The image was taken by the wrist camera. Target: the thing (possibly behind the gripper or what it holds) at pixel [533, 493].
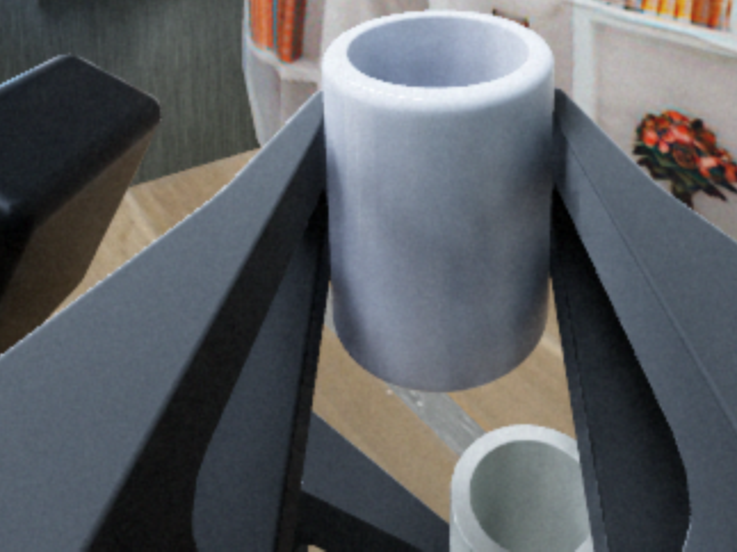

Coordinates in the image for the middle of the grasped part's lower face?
[440, 302]

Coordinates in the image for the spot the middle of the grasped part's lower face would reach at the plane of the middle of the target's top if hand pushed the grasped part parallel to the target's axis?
[442, 481]

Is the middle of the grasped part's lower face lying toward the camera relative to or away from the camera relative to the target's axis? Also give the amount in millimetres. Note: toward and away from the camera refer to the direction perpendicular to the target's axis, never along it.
Away, 1 mm

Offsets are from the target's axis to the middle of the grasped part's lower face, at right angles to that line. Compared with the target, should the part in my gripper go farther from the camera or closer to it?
It should go closer to the camera.

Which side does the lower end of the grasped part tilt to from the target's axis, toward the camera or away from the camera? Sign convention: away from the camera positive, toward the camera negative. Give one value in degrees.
5.7

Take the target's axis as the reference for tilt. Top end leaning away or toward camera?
toward

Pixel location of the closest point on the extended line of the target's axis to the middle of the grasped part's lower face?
[533, 311]

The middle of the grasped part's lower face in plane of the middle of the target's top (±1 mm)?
No

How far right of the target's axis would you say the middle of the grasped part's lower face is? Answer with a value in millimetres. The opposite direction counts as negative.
-14

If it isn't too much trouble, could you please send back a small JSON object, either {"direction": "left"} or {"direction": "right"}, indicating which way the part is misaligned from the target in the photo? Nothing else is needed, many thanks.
{"direction": "left"}

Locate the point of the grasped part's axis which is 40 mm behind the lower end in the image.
[438, 61]

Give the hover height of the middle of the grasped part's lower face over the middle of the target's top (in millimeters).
30 mm

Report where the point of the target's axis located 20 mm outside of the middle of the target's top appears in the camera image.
[533, 372]

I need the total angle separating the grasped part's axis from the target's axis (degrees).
5.7 deg
